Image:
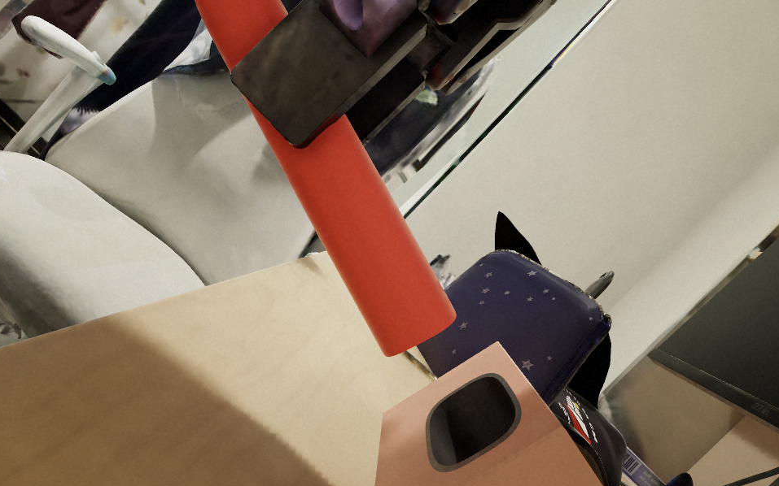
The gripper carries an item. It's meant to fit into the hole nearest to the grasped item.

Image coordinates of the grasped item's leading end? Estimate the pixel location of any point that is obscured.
(419, 328)

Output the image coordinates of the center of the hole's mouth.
(468, 415)

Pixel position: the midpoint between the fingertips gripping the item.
(284, 137)

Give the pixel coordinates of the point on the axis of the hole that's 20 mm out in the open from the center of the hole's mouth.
(423, 348)

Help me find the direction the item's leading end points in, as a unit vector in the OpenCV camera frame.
[0.48, 0.88, 0.00]

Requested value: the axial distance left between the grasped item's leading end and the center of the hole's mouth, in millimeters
25

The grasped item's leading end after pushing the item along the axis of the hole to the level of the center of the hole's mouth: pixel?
(474, 410)

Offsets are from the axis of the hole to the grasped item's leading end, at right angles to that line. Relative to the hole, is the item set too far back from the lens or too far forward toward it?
Too far back from the lens, 1 mm.

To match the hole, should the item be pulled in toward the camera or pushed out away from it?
Pulled in

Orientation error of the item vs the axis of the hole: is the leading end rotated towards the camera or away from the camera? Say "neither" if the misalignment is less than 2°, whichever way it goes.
neither

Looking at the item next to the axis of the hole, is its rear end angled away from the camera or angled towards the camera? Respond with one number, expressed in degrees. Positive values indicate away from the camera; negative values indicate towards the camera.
+1

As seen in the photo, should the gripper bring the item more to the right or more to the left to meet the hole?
It should bring it more to the left.

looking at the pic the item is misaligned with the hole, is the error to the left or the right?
to the right

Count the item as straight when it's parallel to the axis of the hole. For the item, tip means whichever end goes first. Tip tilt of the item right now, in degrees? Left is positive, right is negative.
+5°

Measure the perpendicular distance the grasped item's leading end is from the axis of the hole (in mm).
2
